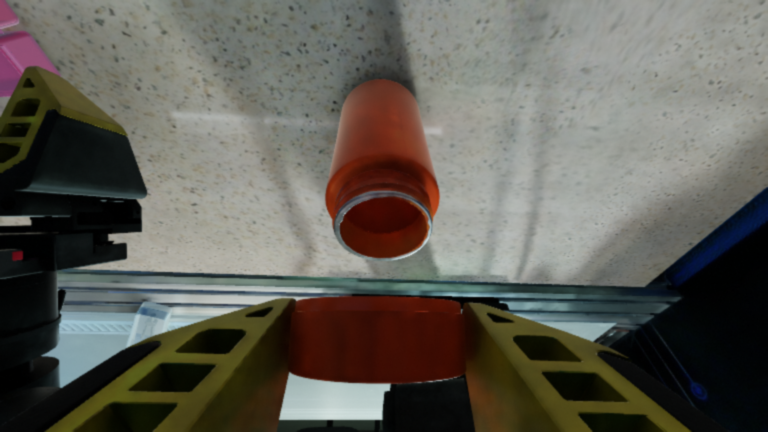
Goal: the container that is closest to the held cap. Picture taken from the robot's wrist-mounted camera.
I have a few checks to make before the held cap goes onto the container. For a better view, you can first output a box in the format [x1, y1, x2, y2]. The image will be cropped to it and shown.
[210, 70, 550, 410]
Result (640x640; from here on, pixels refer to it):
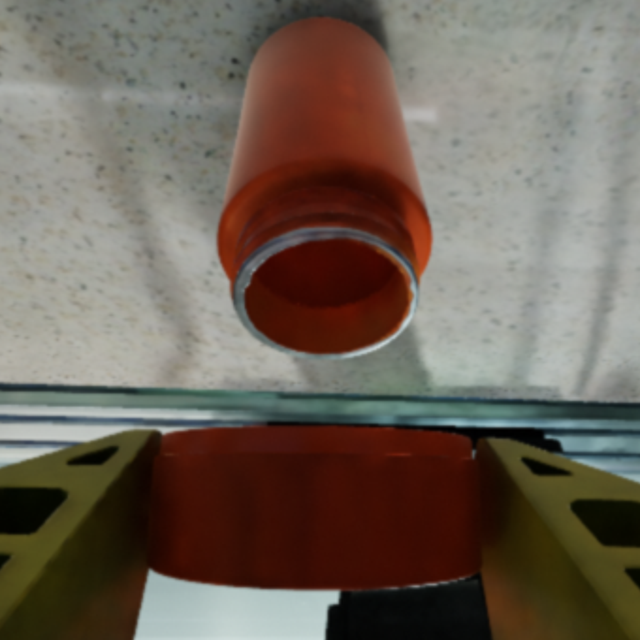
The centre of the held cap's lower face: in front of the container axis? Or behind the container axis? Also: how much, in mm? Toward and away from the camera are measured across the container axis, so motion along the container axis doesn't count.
in front, 5.6 mm
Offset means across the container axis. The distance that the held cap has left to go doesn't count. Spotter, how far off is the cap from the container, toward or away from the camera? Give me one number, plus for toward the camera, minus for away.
+5.6 mm
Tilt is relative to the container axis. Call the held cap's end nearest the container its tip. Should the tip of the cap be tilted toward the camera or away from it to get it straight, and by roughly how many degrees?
Away from the camera, 26°
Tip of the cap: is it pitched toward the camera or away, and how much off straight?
Toward, 26°
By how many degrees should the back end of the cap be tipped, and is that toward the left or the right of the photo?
2°, toward the right.
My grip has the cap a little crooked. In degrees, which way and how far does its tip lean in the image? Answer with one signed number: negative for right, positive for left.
-2°
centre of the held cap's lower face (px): (317, 439)
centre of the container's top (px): (326, 303)
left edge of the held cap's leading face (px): (167, 438)
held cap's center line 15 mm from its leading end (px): (315, 539)
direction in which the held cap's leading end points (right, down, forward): [0.01, -0.94, 0.35]
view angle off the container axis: 47 degrees
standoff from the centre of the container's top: 36.4 mm
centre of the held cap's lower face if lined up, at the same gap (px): (329, 456)
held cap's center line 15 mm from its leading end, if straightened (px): (317, 532)
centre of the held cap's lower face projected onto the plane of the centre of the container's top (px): (316, 285)
